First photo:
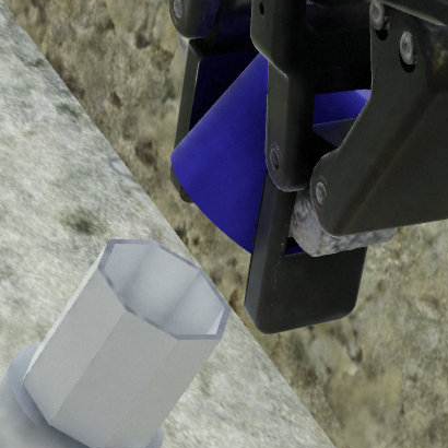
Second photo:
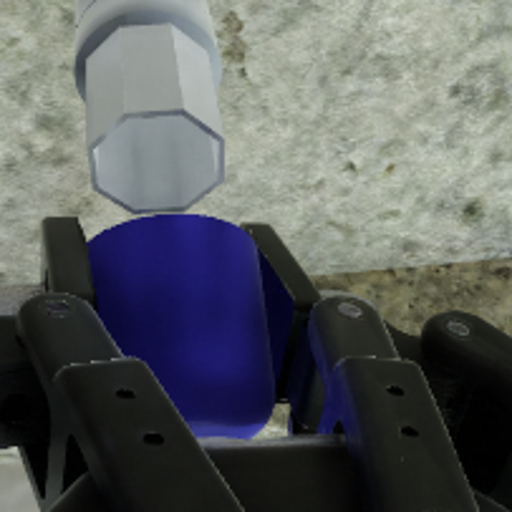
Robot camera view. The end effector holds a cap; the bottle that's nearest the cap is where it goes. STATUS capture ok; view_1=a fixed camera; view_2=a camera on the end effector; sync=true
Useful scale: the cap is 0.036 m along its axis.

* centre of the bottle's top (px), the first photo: [165, 288]
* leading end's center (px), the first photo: [242, 210]
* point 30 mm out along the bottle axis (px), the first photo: [239, 178]
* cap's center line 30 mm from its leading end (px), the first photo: [340, 100]
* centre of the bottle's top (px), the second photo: [156, 165]
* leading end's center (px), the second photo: [166, 263]
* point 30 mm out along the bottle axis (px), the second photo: [167, 273]
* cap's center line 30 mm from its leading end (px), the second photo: [178, 408]
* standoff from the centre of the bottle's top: 21.4 mm
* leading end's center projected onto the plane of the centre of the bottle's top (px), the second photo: [159, 189]
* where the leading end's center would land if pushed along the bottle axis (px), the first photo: [190, 287]
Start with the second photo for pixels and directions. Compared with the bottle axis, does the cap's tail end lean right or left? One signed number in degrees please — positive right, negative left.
0
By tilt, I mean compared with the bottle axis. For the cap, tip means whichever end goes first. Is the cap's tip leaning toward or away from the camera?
It's leaning toward the camera.
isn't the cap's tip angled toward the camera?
yes
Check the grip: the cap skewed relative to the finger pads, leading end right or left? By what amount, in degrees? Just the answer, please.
right, 1°
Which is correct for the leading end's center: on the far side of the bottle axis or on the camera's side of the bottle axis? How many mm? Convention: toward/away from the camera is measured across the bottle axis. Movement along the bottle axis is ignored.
far side, 7.1 mm
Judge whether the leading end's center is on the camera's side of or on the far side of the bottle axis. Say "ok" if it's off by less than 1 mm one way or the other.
far side
